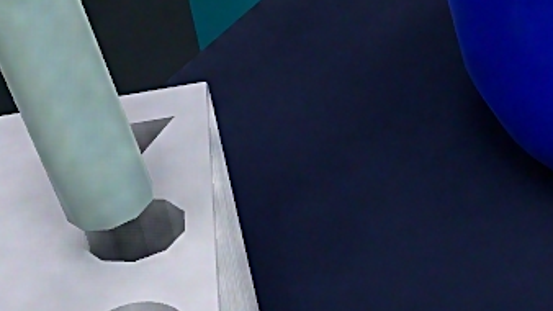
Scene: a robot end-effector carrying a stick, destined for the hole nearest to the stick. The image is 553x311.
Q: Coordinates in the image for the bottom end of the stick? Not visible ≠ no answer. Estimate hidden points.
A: x=110, y=202
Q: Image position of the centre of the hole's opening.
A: x=134, y=229
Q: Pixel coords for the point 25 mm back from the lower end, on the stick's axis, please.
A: x=47, y=52
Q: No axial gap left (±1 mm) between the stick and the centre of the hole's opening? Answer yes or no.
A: no
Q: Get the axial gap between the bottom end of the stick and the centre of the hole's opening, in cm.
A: 0.67 cm
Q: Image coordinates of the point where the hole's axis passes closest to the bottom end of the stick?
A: x=123, y=191
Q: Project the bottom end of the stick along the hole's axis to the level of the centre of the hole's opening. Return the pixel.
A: x=121, y=239
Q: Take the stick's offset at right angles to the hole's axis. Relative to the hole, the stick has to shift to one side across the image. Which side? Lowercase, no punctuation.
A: right
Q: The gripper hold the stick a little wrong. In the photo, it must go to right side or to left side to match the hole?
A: Right side
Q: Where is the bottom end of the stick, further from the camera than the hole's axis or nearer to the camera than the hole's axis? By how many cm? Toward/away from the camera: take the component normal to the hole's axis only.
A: nearer, 0.17 cm
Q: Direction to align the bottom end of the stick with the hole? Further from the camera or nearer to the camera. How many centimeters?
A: further, 0.17 cm
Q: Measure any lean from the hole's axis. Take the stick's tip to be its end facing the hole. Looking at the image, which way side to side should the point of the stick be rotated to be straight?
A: Left
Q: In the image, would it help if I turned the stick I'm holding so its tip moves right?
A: No
